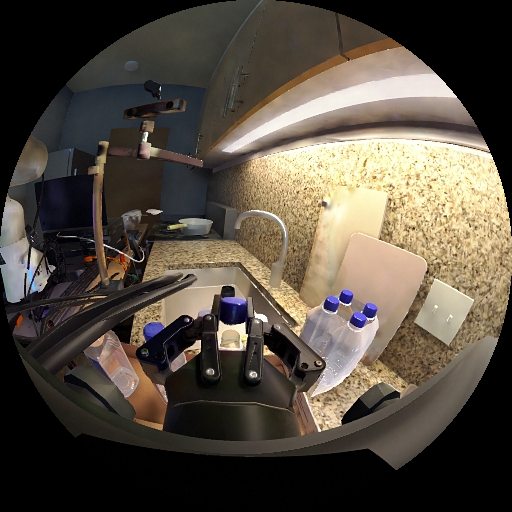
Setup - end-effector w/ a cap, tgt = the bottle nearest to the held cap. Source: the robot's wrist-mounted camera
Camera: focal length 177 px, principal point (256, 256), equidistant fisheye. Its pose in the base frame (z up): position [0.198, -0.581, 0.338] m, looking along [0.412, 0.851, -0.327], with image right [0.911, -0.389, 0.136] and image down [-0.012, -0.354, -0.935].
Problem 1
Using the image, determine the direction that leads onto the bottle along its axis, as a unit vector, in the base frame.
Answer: [0.00, 0.00, -1.00]

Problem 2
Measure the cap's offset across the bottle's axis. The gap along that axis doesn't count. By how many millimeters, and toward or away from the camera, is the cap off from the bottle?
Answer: 11 mm toward the camera.

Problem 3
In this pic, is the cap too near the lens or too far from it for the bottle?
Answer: Too near

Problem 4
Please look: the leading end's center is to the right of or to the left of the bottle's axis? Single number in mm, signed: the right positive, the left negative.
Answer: 0

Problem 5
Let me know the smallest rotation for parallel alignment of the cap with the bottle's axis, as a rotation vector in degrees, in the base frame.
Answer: [18, -7, 0]

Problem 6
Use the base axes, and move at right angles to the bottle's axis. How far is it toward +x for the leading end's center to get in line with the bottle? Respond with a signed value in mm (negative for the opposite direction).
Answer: 4

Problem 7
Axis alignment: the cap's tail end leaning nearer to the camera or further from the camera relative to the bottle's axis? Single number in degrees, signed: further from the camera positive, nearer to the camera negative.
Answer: 19.5

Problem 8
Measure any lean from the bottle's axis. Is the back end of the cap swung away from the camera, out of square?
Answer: Yes

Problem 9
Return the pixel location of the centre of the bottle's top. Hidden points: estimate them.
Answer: (230, 335)

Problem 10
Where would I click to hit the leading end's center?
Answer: (232, 319)

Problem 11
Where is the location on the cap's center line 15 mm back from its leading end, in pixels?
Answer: (233, 306)

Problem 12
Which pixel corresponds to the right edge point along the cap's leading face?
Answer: (245, 320)

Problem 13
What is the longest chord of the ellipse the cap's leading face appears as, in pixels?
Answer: 28

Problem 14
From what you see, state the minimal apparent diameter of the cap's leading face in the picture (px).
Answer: 10

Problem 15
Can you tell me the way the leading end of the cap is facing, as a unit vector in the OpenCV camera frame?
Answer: [-0.11, 0.99, -0.01]

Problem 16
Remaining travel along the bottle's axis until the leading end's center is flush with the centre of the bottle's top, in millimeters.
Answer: 37 mm

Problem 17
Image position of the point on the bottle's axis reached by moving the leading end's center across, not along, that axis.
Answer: (232, 312)

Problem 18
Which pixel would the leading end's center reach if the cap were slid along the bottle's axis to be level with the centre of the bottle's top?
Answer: (230, 342)
